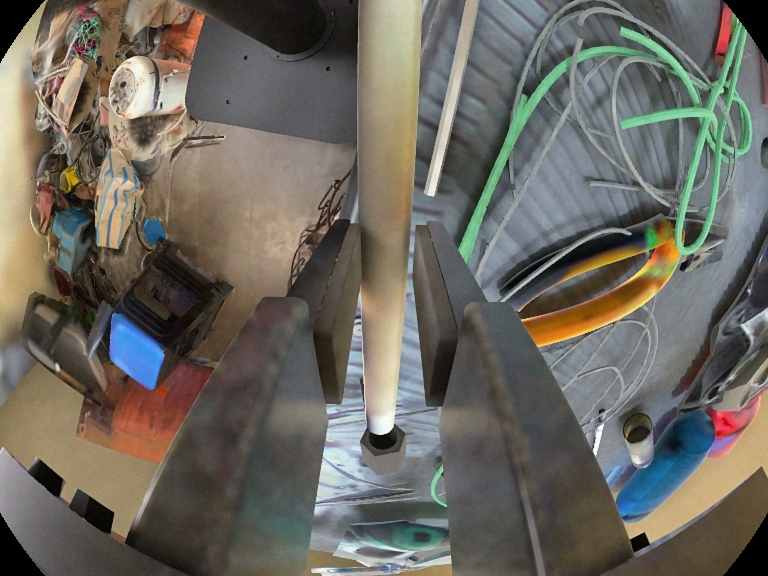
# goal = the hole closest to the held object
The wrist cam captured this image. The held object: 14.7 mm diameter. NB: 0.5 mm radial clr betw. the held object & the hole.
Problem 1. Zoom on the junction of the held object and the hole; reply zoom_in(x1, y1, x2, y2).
zoom_in(320, 350, 450, 480)
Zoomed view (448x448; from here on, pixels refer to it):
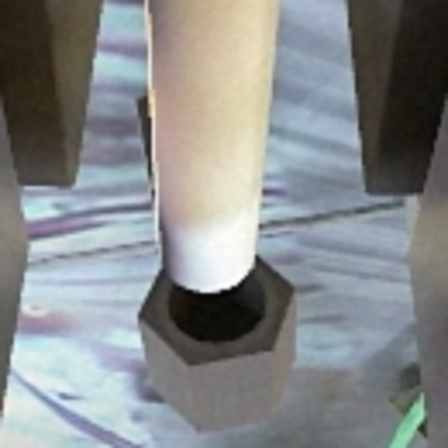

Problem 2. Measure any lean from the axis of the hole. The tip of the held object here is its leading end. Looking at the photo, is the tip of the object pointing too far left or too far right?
It's pointing too far left.

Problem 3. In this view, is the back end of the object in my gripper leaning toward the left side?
No

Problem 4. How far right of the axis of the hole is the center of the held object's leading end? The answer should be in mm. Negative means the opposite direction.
-0.8

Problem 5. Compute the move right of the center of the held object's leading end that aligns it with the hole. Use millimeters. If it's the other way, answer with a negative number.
0.8

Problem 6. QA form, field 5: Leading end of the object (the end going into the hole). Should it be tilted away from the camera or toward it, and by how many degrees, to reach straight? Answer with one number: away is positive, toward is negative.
-6°

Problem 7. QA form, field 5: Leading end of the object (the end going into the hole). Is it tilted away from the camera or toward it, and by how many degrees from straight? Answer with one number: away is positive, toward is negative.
6°

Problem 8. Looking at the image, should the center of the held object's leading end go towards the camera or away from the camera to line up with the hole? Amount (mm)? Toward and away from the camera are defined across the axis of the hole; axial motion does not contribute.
Towards, 2.3 mm

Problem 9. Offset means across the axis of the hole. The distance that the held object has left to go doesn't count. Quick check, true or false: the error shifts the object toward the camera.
False
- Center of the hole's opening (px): [216, 301]
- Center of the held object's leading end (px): [206, 252]
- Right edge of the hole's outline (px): [266, 296]
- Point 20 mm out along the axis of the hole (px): [210, 231]
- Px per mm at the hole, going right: 6.3
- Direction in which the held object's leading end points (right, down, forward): [-0.02, 0.81, 0.59]
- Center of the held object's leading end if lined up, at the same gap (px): [213, 263]
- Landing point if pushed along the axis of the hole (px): [210, 290]
